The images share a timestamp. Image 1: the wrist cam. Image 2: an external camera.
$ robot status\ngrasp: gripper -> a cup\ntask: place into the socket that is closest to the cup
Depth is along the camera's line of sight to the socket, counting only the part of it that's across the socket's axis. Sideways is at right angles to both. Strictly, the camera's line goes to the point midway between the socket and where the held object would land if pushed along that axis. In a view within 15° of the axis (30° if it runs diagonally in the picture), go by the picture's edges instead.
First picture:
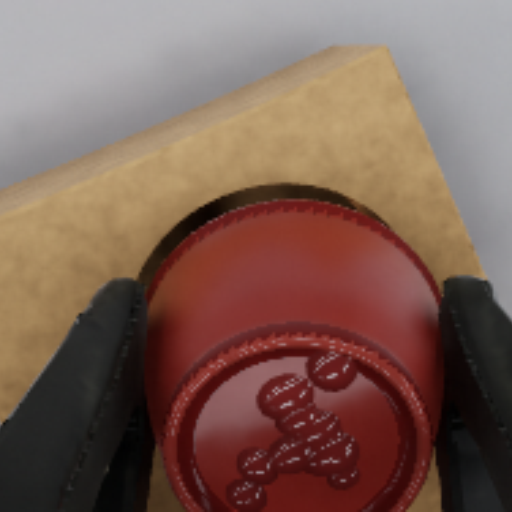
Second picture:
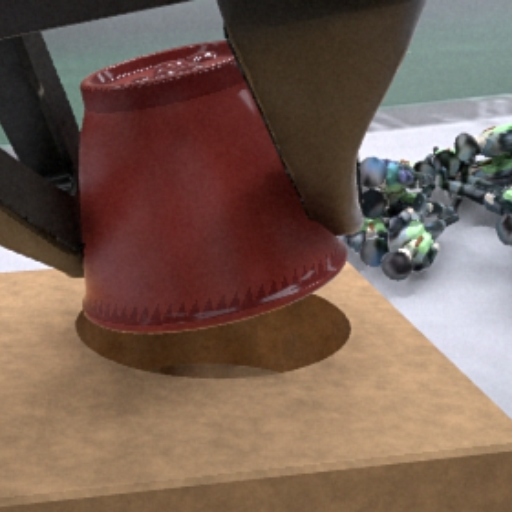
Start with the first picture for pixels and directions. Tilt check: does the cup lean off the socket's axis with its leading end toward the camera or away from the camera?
Away
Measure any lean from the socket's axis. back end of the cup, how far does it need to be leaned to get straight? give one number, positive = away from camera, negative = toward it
+7°
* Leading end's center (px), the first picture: (293, 345)
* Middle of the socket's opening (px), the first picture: (279, 328)
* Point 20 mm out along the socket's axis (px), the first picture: (320, 382)
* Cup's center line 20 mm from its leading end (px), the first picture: (295, 406)
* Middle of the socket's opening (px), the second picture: (212, 322)
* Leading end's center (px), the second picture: (215, 282)
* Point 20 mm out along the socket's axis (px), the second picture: (215, 189)
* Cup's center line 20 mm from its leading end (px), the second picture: (185, 147)
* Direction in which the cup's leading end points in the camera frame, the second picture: [0.21, 0.89, 0.39]
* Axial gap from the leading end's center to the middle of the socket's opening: 6.4 mm
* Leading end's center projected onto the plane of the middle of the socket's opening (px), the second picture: (214, 323)
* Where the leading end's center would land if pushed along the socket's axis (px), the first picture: (281, 330)
